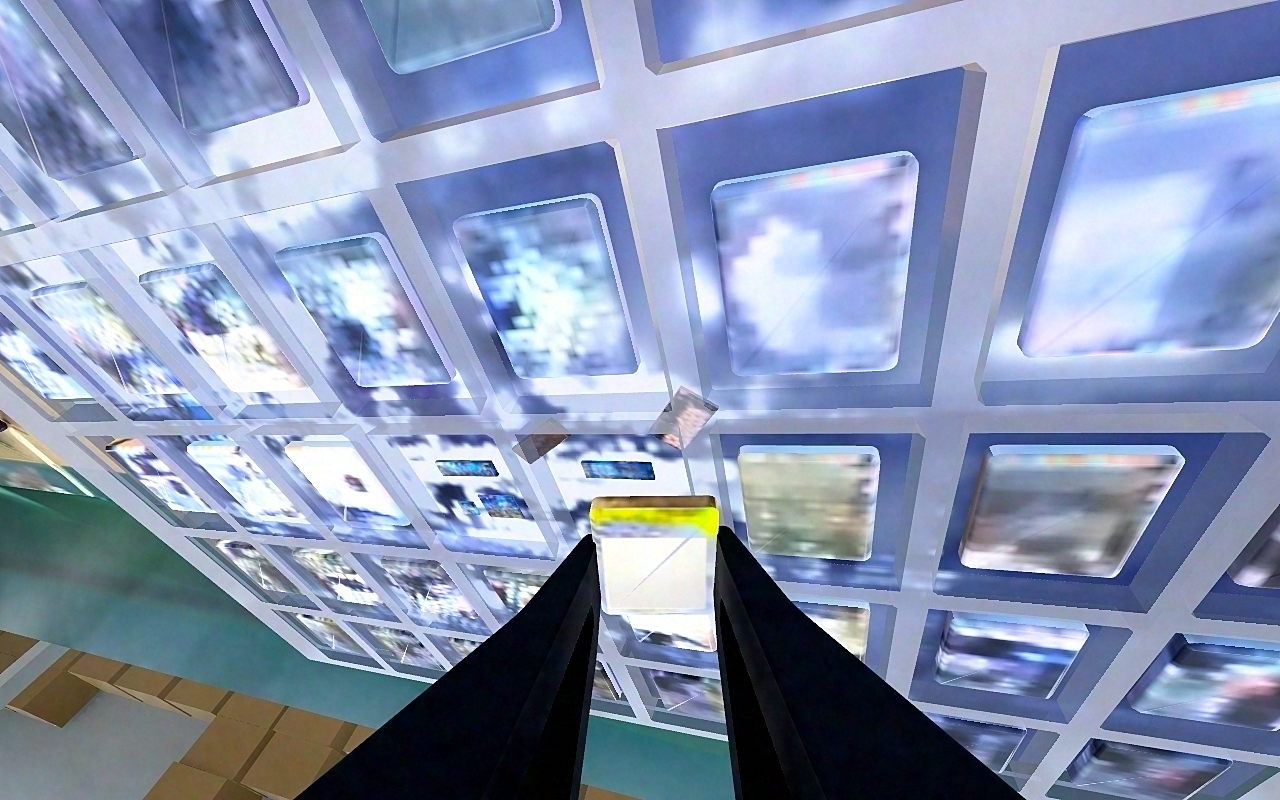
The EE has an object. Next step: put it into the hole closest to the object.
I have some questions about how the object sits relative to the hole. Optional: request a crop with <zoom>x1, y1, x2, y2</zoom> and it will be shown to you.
<zoom>410, 280, 930, 800</zoom>
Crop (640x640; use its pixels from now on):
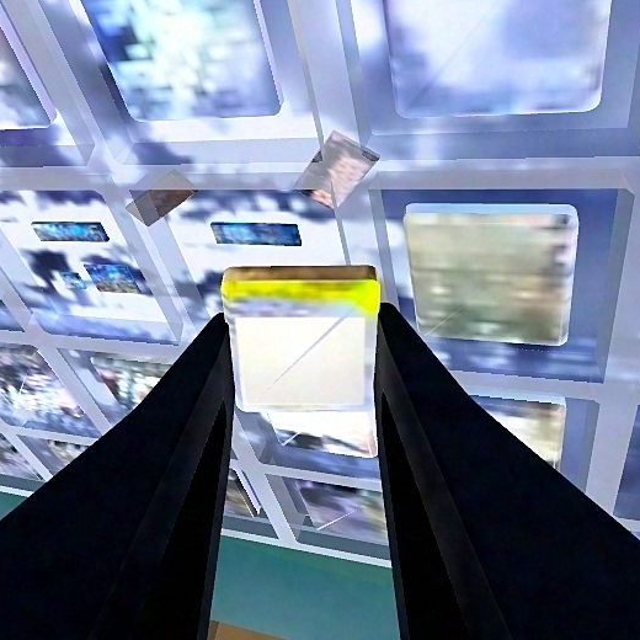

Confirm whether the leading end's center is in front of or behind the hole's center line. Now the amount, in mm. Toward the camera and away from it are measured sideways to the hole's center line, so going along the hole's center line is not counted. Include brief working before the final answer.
Leading end at (303,331), hole at (256,281)
Gap along the axis ≈ 5.8 mm
Pushed straight in, it lands at (309,305)
Its miss has a component of 6.8 px away from the viewer
Scale that way ≈ 3.2 px/mm
Offset = 6.8 / 3.2 = 2.1 mm
Final answer: behind, 2.1 mm

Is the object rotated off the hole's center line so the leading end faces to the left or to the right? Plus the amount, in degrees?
left, 9°

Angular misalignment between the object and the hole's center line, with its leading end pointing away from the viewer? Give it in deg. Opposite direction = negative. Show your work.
If it were straight, the object would be seen about 57° from end-on
It's seen about 46° from end-on
Its tail end leans 57 - 46 = 11° toward the viewer, so its leading end points away from the viewer
Final answer: 11

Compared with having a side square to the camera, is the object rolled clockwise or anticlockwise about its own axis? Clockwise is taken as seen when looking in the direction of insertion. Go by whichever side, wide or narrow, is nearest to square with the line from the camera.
anticlockwise

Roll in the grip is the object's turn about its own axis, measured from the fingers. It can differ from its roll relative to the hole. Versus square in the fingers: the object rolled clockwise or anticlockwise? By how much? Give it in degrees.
anticlockwise, 1°

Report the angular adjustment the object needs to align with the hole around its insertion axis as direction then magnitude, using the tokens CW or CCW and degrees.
CCW 8

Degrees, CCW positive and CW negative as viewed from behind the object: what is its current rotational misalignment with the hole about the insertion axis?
-8°

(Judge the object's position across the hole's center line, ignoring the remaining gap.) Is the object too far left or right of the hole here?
right

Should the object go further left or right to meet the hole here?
left
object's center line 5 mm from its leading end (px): (302,353)
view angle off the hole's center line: 54°
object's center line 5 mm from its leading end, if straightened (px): (297,355)
